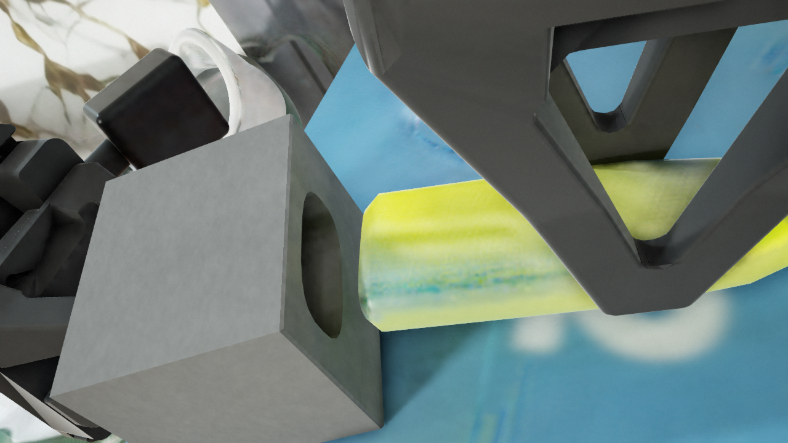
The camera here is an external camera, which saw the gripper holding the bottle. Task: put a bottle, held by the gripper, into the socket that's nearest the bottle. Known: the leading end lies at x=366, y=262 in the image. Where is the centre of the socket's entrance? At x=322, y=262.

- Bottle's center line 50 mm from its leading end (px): x=644, y=230
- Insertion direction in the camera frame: [-0.92, 0.29, 0.26]
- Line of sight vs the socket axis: 69°
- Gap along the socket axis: 9.1 mm
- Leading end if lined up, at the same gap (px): x=365, y=249
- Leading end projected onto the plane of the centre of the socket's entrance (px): x=322, y=276
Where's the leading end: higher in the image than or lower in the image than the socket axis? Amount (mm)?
Lower, 2.5 mm
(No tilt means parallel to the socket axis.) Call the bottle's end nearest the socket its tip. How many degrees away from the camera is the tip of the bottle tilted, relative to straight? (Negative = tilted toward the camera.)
-4°
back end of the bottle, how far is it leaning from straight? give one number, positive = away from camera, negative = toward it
+4°
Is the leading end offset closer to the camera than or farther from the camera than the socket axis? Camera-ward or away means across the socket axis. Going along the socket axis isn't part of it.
Closer
